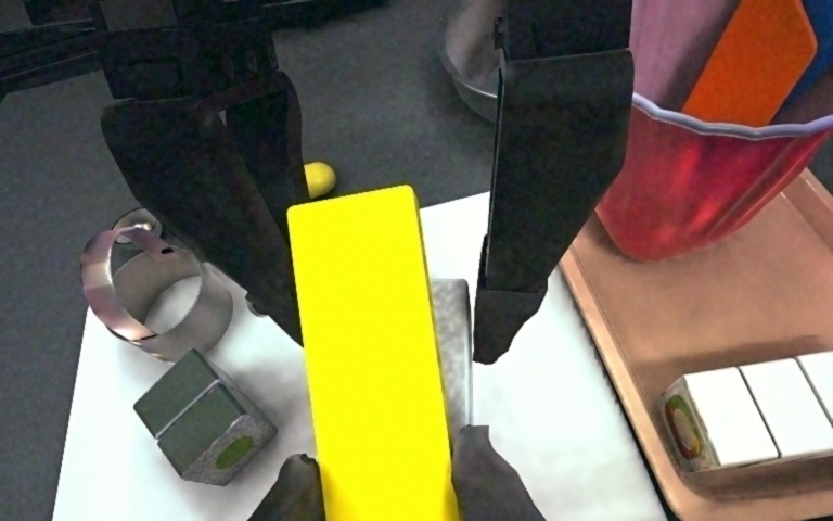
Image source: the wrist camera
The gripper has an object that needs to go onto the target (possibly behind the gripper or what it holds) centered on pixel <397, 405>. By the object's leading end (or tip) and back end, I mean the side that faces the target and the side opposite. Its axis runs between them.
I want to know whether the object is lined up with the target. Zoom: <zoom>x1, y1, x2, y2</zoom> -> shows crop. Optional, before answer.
<zoom>130, 11, 640, 521</zoom>
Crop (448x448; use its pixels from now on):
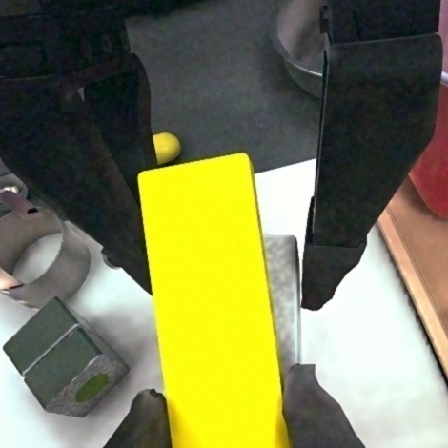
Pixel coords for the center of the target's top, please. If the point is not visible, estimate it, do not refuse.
(234, 346)
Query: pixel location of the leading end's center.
(223, 325)
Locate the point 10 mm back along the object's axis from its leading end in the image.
(215, 333)
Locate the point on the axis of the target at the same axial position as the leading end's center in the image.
(219, 325)
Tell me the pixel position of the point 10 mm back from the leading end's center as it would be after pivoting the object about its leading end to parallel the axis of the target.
(214, 312)
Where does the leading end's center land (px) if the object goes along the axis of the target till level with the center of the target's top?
(237, 346)
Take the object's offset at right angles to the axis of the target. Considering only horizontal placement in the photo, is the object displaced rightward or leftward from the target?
It's displaced rightward.
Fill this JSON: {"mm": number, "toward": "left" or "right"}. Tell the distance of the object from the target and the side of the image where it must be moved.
{"mm": 0.9, "toward": "left"}
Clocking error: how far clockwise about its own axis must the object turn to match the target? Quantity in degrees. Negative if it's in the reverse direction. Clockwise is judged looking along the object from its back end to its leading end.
9
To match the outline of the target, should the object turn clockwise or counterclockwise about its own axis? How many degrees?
clockwise, 9°
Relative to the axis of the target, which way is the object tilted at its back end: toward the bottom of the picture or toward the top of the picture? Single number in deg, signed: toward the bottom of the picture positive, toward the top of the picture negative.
26
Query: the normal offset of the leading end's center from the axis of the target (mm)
0.9 mm
